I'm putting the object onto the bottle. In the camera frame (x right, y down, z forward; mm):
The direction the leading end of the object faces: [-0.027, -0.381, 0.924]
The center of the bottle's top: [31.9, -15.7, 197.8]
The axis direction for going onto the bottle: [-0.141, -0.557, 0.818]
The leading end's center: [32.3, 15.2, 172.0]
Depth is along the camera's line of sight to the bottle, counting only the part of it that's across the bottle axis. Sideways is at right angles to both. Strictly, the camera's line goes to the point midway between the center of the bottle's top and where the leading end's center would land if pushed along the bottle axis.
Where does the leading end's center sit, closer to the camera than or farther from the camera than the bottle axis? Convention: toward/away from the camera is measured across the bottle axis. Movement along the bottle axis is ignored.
farther

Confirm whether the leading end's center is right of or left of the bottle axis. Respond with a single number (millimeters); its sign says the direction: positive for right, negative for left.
-9.5

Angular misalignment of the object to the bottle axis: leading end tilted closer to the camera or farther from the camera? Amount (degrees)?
farther, 13°
